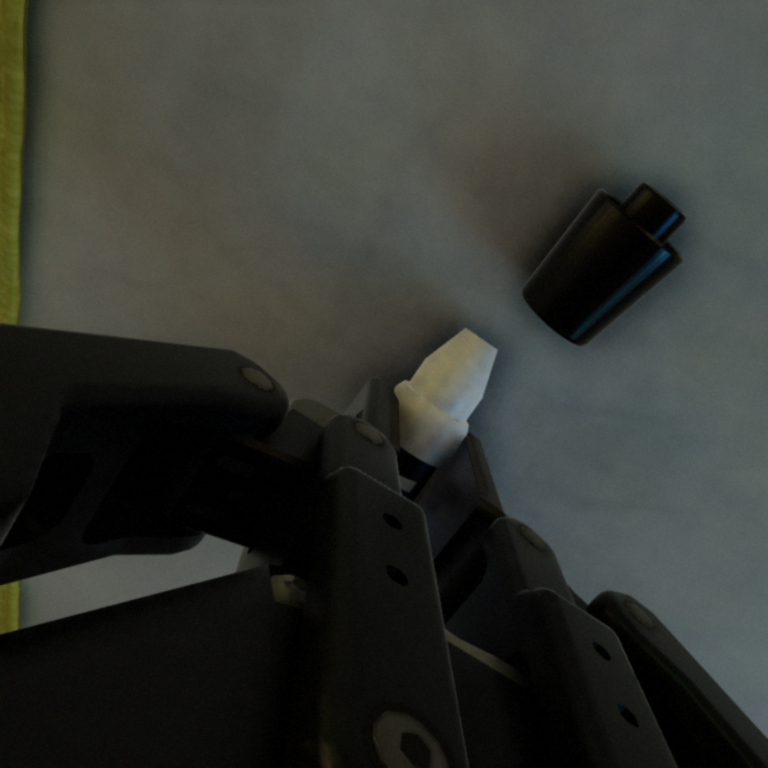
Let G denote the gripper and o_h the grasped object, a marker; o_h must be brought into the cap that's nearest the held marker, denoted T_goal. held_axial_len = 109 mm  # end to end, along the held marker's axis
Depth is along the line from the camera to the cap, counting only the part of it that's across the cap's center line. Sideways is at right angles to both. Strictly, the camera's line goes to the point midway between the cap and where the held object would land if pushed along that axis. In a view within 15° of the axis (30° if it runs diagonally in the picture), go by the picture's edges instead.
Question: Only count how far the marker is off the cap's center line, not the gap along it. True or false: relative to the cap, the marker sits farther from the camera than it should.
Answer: True
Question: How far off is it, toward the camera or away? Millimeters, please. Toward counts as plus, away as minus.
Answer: -2.0 mm
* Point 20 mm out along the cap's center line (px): (486, 386)
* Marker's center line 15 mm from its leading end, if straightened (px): (437, 387)
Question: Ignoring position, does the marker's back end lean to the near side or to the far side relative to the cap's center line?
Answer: Near side
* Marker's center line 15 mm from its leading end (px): (440, 397)
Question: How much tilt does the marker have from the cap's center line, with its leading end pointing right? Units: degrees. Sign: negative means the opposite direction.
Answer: -7
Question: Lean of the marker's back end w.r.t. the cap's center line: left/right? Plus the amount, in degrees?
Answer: Right, 7°
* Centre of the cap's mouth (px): (553, 316)
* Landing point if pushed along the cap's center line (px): (526, 289)
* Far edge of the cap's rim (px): (558, 309)
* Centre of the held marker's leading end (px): (481, 338)
